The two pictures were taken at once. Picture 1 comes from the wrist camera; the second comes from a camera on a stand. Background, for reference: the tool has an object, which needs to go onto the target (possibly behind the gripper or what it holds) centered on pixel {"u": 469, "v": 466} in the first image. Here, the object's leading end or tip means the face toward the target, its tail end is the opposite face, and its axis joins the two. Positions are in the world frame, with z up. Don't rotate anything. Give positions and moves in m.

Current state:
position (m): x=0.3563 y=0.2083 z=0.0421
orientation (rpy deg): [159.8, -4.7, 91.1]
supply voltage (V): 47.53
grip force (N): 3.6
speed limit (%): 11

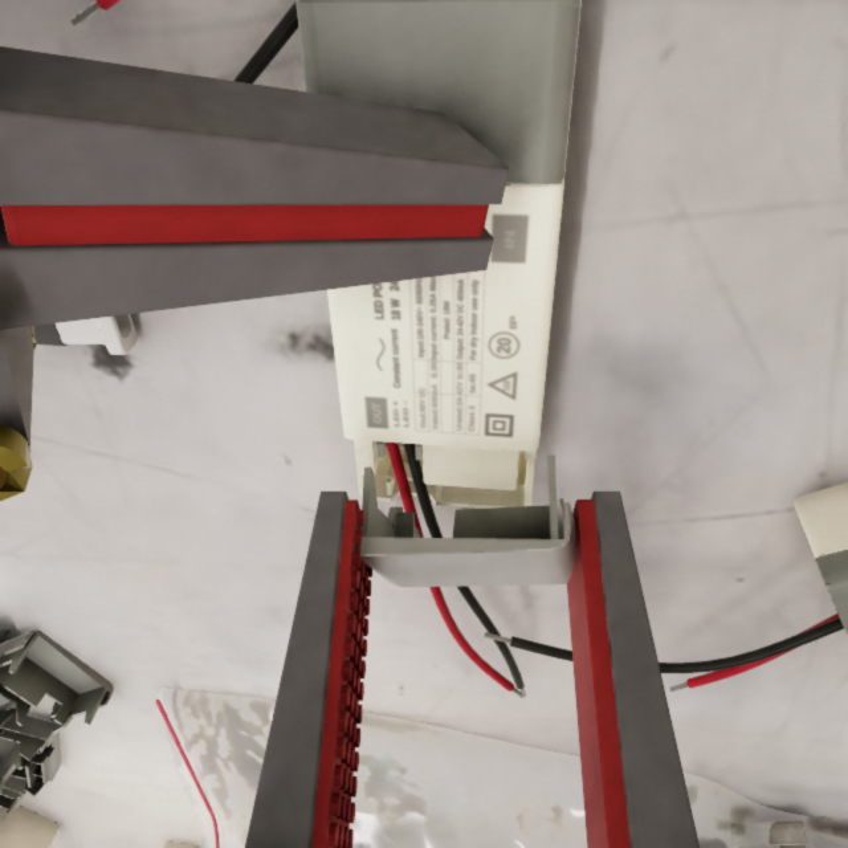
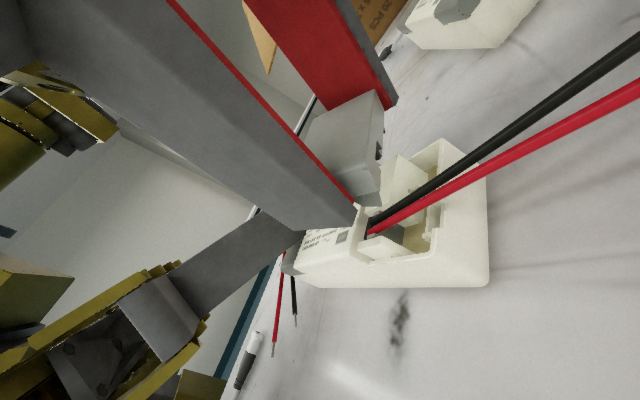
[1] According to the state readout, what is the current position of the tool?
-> x=0.3563 y=0.2083 z=0.0421

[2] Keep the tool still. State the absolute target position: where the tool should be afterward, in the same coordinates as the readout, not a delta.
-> x=0.3563 y=0.2083 z=0.0421

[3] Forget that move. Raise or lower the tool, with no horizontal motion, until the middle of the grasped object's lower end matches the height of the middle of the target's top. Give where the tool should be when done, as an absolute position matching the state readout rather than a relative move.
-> x=0.3563 y=0.2083 z=0.0333
